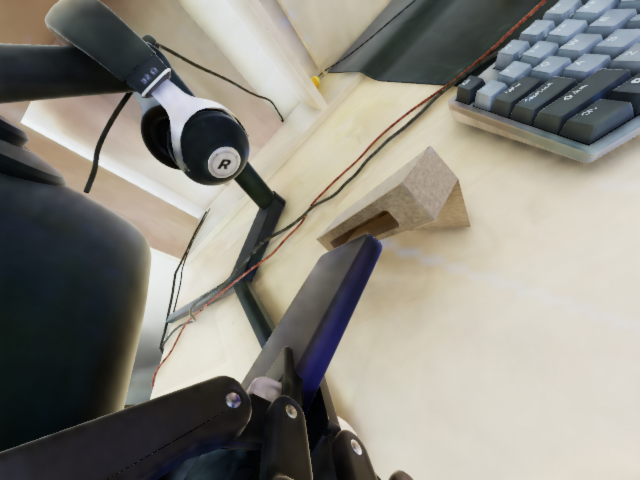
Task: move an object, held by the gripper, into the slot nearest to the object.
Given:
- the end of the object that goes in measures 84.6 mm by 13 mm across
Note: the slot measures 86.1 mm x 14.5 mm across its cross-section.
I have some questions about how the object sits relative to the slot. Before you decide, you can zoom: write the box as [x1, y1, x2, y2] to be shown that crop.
[250, 140, 450, 340]
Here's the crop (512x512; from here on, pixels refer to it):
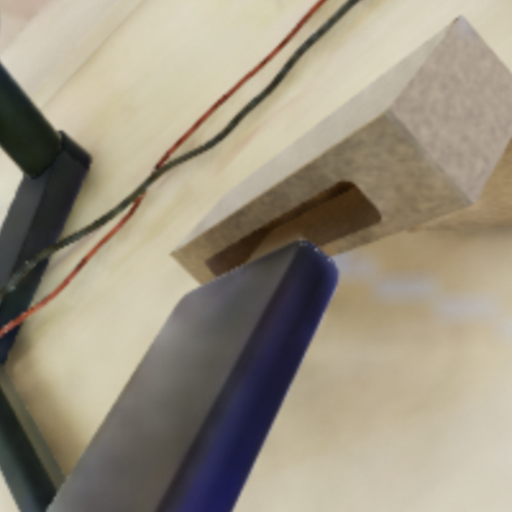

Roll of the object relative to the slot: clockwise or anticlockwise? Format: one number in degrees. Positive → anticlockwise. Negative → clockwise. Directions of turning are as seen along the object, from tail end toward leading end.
0.7

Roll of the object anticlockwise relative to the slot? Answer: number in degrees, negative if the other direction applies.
0.7

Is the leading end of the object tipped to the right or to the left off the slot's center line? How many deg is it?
Left, 8.1°

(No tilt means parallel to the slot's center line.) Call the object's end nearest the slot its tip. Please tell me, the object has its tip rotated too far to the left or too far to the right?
Too far to the left.

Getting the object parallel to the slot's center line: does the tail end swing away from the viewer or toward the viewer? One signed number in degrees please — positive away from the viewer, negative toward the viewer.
-3.5
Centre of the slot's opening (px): (271, 244)
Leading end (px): (247, 277)
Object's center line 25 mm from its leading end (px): (208, 347)
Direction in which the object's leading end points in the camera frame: [0.50, -0.77, 0.40]
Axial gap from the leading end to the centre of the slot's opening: 16 mm
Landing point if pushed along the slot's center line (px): (274, 242)
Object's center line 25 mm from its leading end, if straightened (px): (199, 338)
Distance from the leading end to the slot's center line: 2 mm
